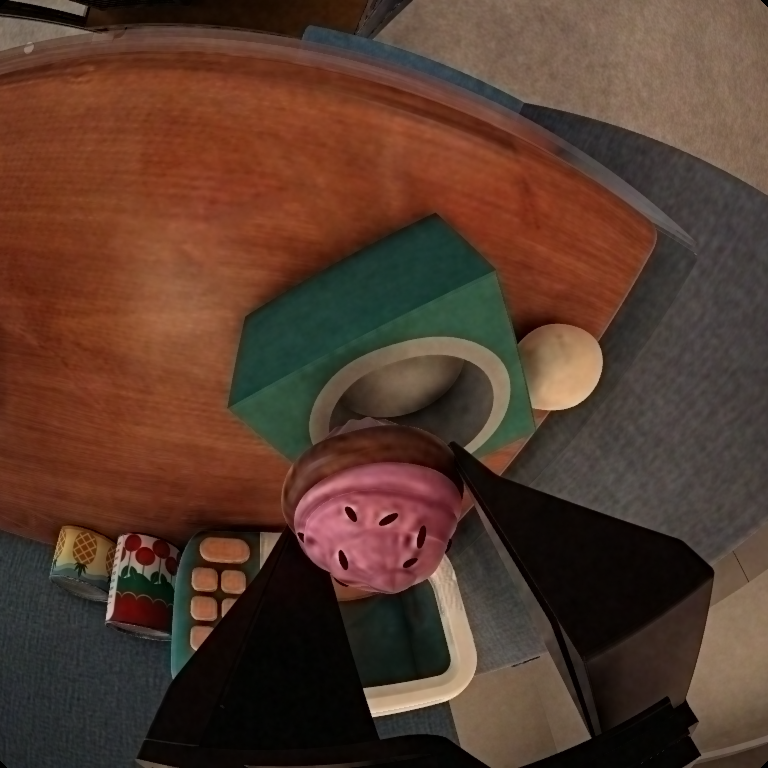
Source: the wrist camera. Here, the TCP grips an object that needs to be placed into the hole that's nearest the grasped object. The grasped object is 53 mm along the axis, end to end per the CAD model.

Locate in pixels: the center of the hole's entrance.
(414, 421)
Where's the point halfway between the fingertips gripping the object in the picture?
(380, 495)
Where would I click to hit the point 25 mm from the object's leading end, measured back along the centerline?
(375, 504)
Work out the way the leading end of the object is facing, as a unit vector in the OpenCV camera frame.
[-0.17, -0.51, 0.85]
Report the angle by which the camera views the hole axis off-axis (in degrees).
50°
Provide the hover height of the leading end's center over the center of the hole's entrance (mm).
4.5 mm
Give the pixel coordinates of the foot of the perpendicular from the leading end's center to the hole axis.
(417, 431)
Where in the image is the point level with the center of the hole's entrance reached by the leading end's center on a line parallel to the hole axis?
(362, 438)
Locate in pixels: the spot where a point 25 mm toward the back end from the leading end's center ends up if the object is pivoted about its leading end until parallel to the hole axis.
(377, 513)
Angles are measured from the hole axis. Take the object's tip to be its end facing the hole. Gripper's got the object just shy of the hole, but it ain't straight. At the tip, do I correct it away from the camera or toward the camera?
Toward
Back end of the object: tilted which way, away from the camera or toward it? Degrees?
Toward the camera, 11°
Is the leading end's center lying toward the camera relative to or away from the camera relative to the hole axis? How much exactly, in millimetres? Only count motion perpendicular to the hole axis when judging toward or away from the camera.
away, 1.5 mm
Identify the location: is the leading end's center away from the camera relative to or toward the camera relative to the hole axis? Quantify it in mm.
away, 1.5 mm
